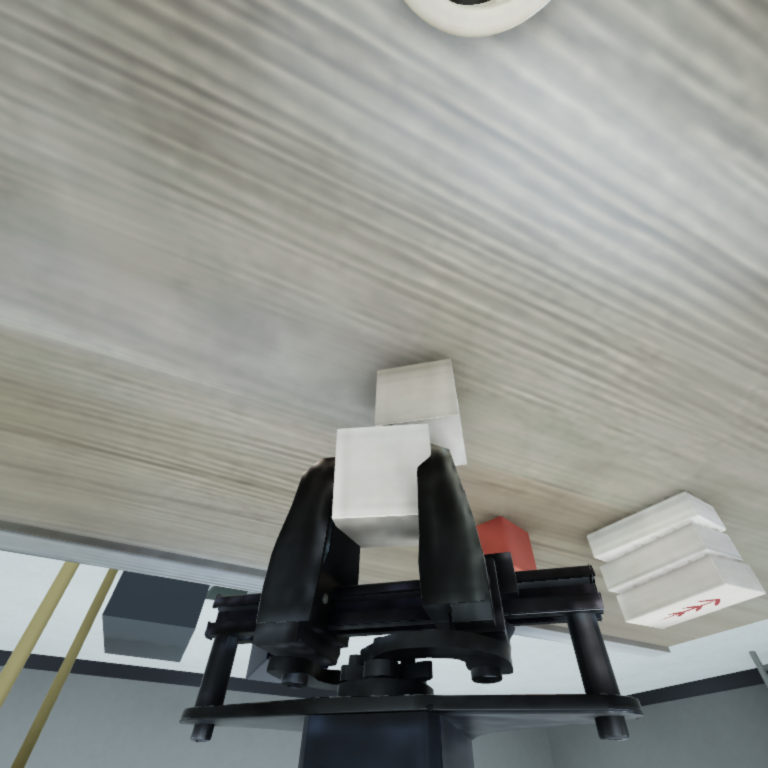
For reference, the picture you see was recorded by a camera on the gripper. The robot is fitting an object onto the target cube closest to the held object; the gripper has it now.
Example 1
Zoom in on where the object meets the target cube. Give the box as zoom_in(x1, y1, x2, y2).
zoom_in(220, 330, 510, 620)
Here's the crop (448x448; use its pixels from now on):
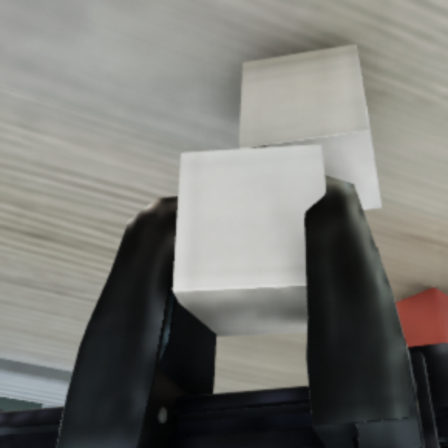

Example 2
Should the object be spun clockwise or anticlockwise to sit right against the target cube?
anticlockwise

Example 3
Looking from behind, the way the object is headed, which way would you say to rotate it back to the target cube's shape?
Counterclockwise.

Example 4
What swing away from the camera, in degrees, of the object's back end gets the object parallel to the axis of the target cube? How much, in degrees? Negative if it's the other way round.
-9

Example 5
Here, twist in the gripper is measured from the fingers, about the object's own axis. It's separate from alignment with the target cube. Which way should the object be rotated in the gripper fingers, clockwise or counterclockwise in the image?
Counterclockwise

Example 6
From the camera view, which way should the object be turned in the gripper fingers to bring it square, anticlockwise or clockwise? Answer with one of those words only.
anticlockwise

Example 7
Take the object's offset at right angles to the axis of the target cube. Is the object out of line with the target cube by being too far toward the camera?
Yes

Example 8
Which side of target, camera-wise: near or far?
Near.

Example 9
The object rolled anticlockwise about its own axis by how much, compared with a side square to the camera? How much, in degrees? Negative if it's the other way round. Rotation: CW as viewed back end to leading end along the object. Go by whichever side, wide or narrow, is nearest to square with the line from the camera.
+4

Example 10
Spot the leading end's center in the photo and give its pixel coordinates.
[256, 181]

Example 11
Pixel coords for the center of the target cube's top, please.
[313, 180]

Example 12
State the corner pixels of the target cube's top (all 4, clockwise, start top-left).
[237, 148], [369, 130], [382, 208], [265, 222]

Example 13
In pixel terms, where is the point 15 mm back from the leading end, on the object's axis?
[258, 246]

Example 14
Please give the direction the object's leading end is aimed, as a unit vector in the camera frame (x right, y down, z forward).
[-0.02, -0.80, 0.60]

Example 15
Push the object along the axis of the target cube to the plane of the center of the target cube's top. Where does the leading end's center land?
[256, 165]
